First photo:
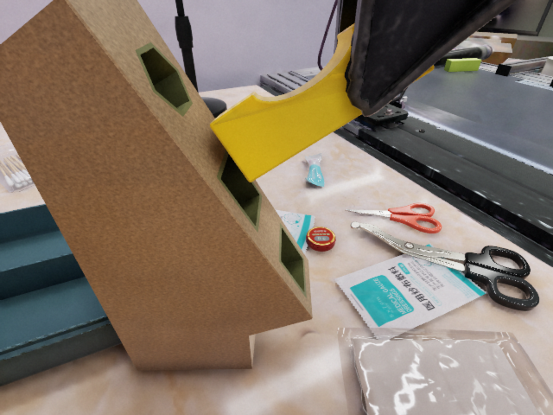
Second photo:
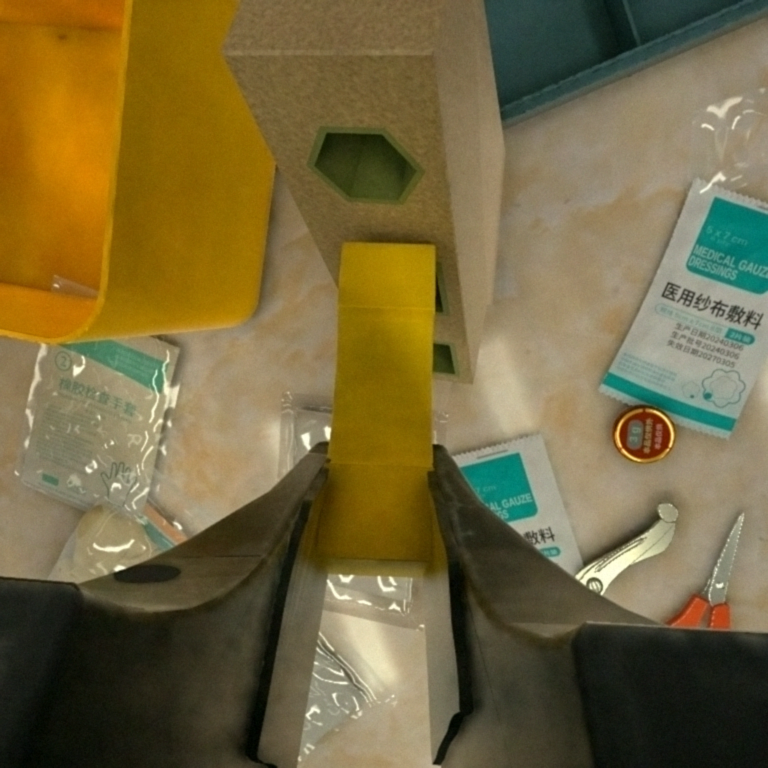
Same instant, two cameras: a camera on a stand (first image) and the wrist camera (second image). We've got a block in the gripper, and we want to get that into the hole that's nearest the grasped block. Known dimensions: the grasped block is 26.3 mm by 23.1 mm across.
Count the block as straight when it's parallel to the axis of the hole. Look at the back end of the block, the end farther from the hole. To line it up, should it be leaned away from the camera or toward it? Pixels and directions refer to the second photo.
Away
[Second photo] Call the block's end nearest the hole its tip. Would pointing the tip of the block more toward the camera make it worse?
No
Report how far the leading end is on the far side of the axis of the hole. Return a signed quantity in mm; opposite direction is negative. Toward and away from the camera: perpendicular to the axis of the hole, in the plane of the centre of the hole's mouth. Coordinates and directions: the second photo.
-17.2
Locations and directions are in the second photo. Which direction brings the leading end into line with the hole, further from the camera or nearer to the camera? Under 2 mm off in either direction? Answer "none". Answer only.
Further
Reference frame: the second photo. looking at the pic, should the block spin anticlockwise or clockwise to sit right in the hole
anticlockwise
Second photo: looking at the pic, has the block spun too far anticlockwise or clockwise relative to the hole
clockwise
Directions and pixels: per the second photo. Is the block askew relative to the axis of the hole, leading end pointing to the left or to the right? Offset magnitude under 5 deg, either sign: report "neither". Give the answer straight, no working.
Left
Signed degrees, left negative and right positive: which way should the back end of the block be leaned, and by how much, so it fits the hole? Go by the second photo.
-9°
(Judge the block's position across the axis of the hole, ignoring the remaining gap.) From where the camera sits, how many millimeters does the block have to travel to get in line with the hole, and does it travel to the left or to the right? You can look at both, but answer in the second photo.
4.2 mm, to the right
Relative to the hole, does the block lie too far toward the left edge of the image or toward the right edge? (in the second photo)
It lies too far toward the left edge.
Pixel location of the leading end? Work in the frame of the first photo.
[232, 148]
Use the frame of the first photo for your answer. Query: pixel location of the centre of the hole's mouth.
[242, 187]
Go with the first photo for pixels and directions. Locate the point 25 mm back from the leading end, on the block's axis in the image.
[285, 114]
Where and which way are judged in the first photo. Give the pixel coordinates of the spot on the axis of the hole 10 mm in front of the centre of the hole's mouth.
[262, 179]
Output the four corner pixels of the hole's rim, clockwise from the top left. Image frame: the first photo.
[229, 150], [259, 194], [255, 226], [220, 178]
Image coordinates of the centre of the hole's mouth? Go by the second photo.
[400, 287]
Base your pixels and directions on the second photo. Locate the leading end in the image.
[388, 272]
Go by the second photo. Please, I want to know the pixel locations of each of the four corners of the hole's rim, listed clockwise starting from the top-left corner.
[352, 258], [434, 265], [443, 312], [371, 305]
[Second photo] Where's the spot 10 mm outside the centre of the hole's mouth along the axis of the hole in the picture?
[393, 316]
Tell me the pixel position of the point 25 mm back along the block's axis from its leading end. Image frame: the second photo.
[384, 355]
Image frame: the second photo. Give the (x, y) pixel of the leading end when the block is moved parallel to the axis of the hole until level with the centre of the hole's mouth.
[393, 253]
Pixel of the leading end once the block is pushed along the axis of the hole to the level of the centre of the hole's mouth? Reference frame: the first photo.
[220, 154]
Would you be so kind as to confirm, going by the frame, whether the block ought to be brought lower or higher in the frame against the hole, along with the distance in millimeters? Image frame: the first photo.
Lower, 16.5 mm
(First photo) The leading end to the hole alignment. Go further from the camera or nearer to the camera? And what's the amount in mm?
6.4 mm further
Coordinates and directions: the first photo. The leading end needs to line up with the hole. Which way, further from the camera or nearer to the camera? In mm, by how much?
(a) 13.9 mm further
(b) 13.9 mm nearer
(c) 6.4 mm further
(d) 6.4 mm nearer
c
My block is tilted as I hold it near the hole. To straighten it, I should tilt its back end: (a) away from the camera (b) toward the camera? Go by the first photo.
b
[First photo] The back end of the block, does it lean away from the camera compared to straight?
Yes
